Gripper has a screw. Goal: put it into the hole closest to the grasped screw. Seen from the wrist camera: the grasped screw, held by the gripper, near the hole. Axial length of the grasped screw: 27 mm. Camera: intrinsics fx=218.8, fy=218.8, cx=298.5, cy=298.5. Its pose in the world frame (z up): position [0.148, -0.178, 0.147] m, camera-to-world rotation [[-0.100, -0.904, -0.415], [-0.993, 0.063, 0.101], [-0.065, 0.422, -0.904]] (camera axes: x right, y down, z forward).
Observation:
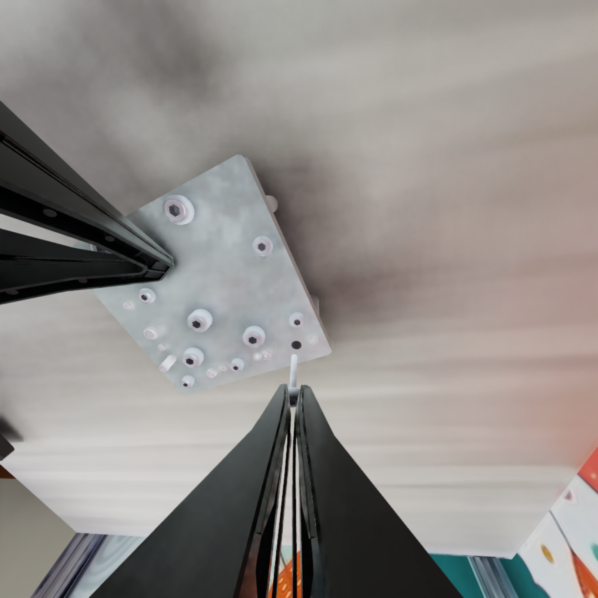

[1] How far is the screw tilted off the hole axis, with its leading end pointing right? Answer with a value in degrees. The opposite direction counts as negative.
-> -3
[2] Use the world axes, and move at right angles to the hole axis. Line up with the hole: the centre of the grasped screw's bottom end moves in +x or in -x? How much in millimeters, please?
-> 4.3 mm -x
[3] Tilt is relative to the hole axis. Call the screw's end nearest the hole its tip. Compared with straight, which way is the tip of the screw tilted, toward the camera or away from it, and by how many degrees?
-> Toward the camera, 5°
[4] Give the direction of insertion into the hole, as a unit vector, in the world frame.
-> [0.00, 0.00, -1.00]
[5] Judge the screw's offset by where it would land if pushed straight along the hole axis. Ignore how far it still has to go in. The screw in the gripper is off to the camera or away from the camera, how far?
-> To the camera, 4.3 mm.
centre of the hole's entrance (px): (296, 345)
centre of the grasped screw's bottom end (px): (294, 356)
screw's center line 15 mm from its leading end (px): (293, 379)
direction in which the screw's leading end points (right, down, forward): [0.01, -0.50, 0.87]
